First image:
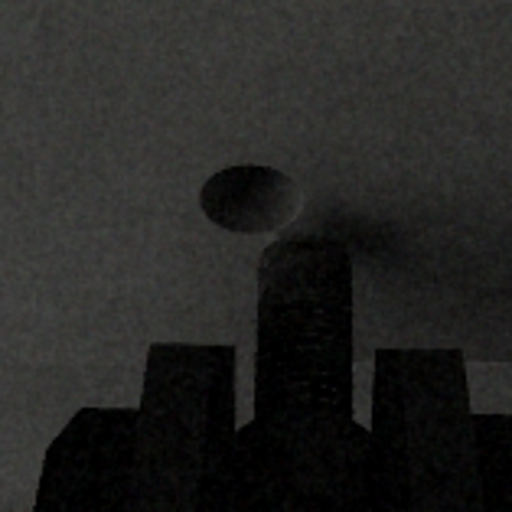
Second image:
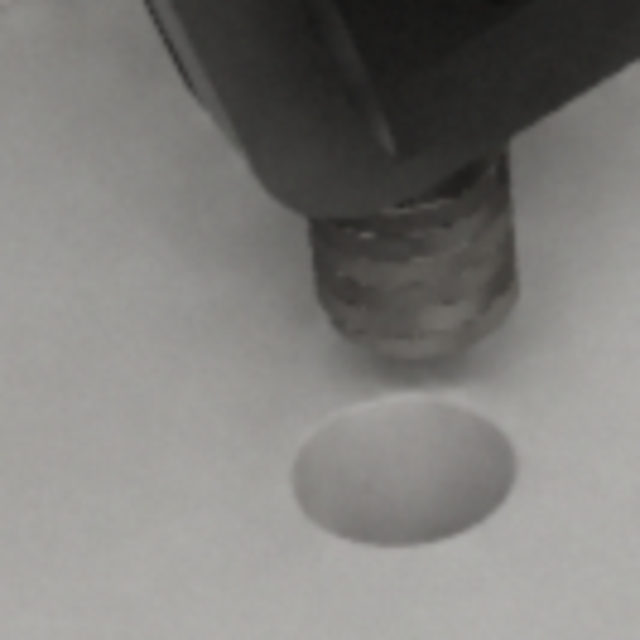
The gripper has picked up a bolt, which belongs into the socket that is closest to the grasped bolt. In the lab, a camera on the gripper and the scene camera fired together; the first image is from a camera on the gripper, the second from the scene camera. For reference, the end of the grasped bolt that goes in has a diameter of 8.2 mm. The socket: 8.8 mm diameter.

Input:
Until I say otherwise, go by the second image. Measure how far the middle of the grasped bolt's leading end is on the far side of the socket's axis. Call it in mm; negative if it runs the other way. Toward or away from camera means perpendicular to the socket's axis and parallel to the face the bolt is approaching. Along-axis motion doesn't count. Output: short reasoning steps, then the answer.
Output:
The second image: leading end at (417, 292), socket at (402, 468)
The first image: leading end at (305, 263), socket at (251, 200)
Let g be the gap along the axis, d the offset away from the second image's camera, and s the offset to the right in the second image
s ≈ 1.3 mm
In the second image it looks 7.0 mm out along the axis: 0.75 g + 0.66 d = 7.0
In the first image it looks 4.9 mm across the axis (right is positive): 0.94 d - 0.35 s = 4.9
Solving: g = 4.3 mm, d = 5.7 mm
Answer: 5.7
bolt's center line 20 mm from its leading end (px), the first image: (303, 452)
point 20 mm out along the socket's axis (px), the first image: (245, 382)
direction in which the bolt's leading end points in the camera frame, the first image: [-0.02, -0.71, 0.71]
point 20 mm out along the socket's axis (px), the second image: (361, 71)
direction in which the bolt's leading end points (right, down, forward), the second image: [0.18, 0.75, 0.64]
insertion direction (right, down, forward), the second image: [0.19, 0.75, 0.63]
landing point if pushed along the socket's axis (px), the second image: (425, 374)
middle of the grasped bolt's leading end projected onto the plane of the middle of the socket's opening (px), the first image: (305, 226)
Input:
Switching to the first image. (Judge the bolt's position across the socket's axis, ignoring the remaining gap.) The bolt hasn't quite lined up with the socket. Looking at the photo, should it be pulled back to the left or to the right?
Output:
It should be pulled back to the left.
